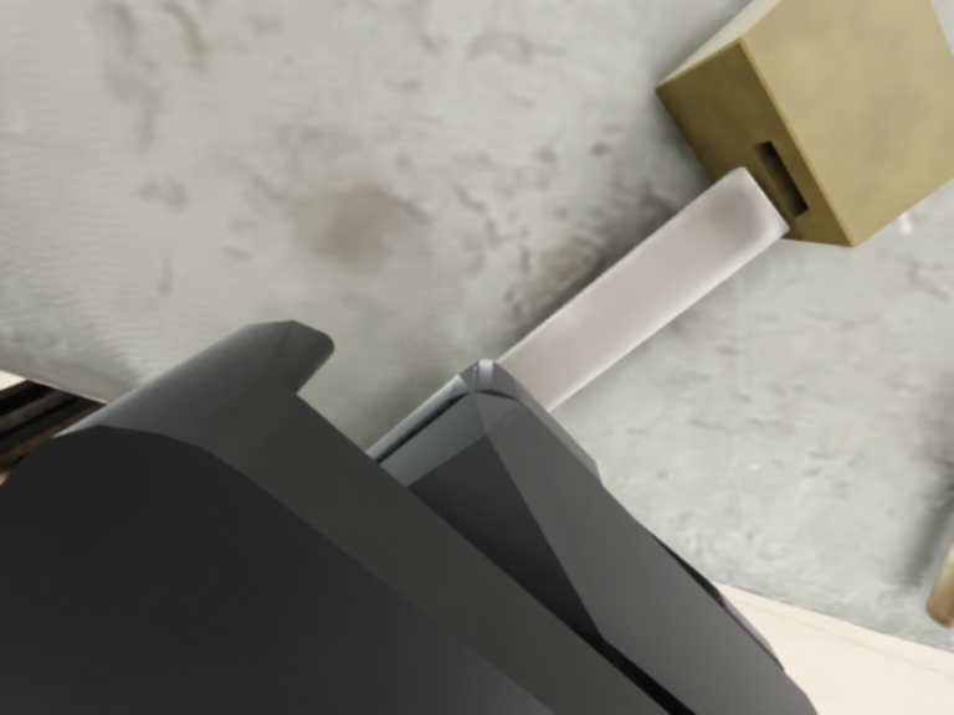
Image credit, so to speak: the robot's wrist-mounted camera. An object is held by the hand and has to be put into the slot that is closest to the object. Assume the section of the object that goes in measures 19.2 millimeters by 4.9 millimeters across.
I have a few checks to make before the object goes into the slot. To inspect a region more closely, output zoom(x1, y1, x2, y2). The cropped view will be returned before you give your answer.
zoom(510, 90, 870, 450)
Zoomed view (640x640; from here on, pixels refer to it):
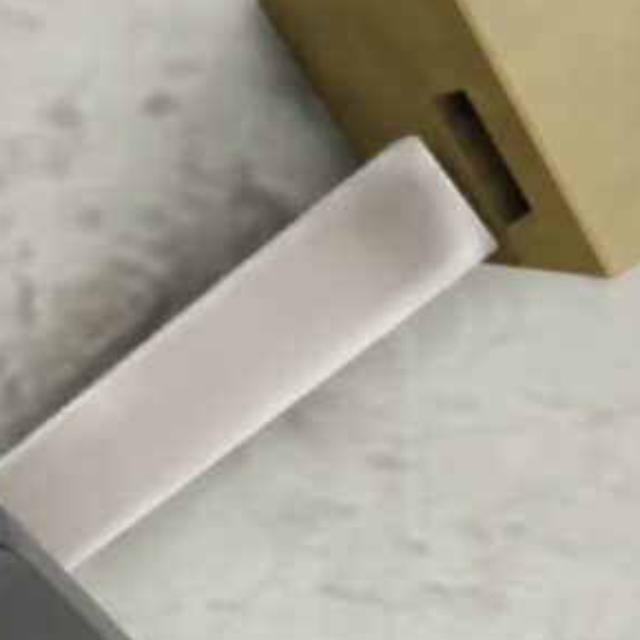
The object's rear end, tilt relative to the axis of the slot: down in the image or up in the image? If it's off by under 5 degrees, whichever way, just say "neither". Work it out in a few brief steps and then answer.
Leading end at (450, 190)
50 mm back along its center line: (145, 429)
If it were straight, that would be at (144, 428)
The difference has a component of 1.3 px down in the image
At about 6.79 px/mm, that's 1.3 / 6.79 = 0.2 mm
Its rear end leans asin(0.2 / 50) = 0° that way
Answer: neither
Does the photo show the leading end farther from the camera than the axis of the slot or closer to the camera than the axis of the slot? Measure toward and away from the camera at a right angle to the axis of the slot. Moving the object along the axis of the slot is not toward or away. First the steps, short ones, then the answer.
Leading end at (450, 190), slot at (487, 164)
Gap along the axis ≈ 1.3 mm
Pushed straight in, it lands at (459, 183)
Its miss has a component of 33.7 px farther from the camera
Scale that way ≈ 4.23 px/mm
Offset = 33.7 / 4.23 = 8.0 mm
Answer: farther
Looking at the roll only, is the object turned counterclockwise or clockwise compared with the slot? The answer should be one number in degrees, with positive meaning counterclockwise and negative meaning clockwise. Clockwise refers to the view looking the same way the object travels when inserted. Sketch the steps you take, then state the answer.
Across its leading end, its midline runs from (408, 134) to (492, 245)
Matched to the slot, that would run from (413, 133) to (486, 245)
So it's rolled about 8° counterclockwise
Answer: 8
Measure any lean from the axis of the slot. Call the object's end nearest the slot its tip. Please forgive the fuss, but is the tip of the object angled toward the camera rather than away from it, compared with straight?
Yes
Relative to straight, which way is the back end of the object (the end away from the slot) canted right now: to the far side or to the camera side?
Far side
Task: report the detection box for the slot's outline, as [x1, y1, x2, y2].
[429, 89, 545, 232]
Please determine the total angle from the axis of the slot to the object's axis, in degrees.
4 degrees
